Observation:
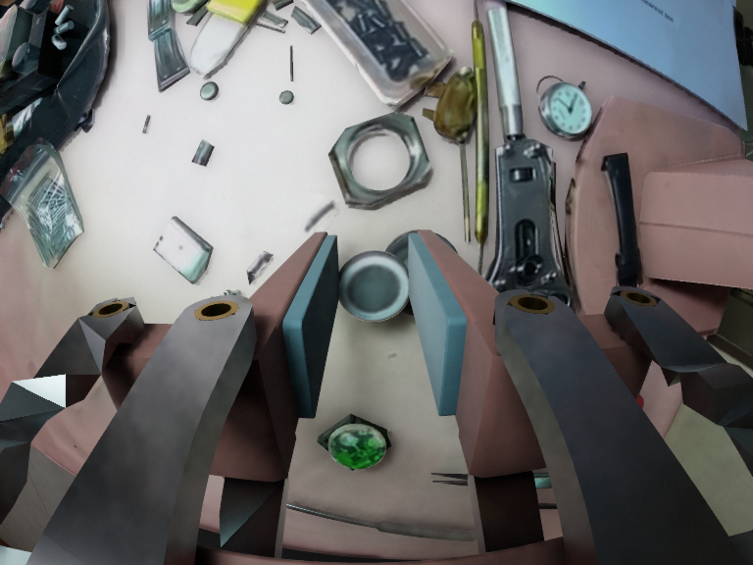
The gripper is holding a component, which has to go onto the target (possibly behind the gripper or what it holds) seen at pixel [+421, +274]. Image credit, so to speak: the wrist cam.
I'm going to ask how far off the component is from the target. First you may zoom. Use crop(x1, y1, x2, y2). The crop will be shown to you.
crop(210, 120, 490, 400)
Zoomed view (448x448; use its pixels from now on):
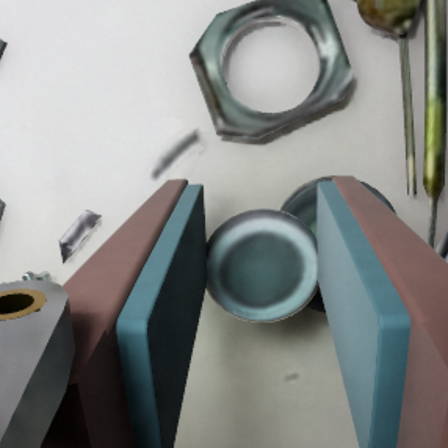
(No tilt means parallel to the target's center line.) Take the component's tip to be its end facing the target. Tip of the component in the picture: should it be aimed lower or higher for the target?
lower
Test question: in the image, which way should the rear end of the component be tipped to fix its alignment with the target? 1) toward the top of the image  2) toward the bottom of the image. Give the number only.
1
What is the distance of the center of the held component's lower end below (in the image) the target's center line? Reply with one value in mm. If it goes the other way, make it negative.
-0.6
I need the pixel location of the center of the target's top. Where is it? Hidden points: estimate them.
(337, 247)
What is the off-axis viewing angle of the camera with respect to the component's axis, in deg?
20 deg
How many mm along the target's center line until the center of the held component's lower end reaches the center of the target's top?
Can't tell exactly from nearly end-on: about 12 to 26 mm. A look from the side would settle it.
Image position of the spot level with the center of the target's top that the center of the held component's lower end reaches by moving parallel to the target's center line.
(262, 245)
